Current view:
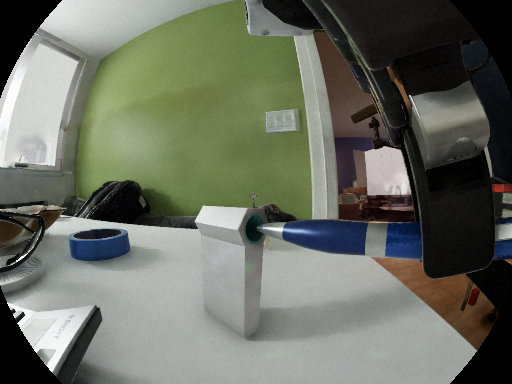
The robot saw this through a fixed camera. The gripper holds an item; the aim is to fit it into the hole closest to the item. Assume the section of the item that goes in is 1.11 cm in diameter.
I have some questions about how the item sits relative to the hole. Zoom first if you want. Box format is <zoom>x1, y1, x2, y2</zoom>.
<zoom>240, 150, 380, 290</zoom>
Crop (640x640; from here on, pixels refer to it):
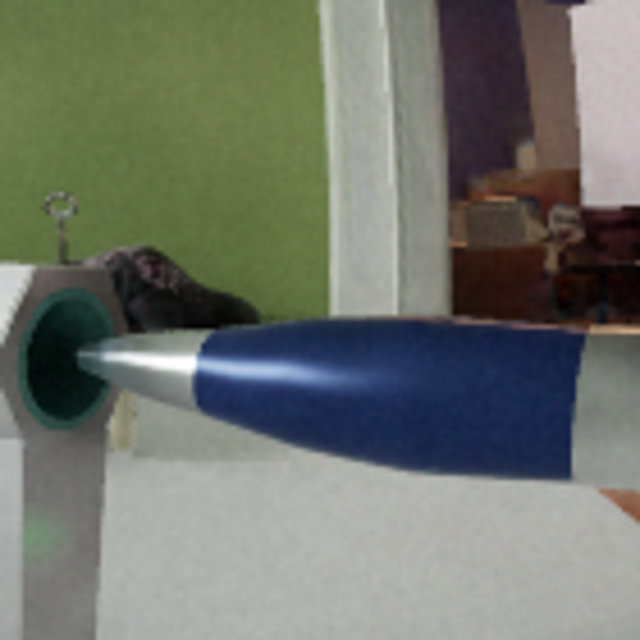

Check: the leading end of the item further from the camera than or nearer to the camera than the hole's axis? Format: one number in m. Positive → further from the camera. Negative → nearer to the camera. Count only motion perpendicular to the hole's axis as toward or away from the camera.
-0.0008

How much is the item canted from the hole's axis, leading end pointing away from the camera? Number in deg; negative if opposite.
0.4

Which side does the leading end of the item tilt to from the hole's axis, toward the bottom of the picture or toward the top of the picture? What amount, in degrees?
0.0°
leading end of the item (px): (85, 356)
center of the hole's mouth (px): (70, 359)
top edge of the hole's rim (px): (78, 298)
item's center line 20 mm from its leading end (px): (271, 379)
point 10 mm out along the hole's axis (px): (152, 370)
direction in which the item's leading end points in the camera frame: [-0.73, 0.03, 0.68]
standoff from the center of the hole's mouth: 0.0026 m
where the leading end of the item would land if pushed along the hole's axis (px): (65, 354)
